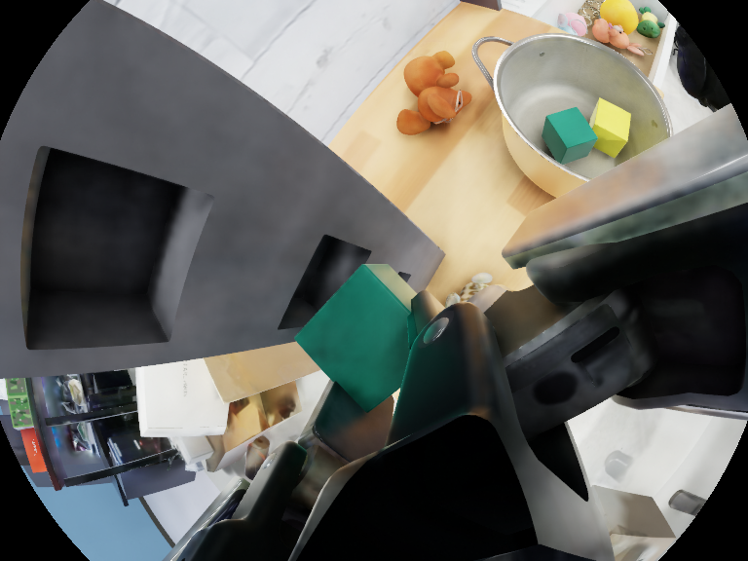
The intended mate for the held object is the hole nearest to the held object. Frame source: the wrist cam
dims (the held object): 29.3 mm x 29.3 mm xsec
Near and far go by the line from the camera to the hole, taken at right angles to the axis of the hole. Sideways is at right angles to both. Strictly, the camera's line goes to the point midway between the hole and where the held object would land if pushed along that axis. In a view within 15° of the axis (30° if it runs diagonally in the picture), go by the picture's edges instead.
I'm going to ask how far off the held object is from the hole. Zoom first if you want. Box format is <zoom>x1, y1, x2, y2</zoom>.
<zoom>250, 190, 480, 420</zoom>
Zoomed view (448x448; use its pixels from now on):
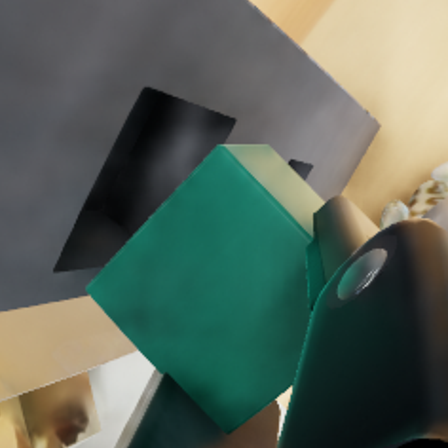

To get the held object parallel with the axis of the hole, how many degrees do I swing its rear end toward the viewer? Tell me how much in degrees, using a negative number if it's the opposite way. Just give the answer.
15

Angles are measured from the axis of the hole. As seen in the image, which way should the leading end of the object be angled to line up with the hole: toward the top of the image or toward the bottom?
bottom

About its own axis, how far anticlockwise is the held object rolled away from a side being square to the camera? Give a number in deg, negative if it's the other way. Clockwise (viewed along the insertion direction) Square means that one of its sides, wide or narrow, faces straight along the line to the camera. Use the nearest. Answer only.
20
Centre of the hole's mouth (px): [153, 188]
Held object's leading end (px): [183, 208]
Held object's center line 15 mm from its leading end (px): [249, 278]
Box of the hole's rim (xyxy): [51, 85, 237, 273]
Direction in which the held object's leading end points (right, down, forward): [-0.69, -0.71, 0.14]
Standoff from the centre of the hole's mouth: 6.6 mm
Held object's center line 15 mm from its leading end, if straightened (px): [258, 262]
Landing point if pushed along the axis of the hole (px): [153, 186]
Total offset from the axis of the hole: 0.3 mm
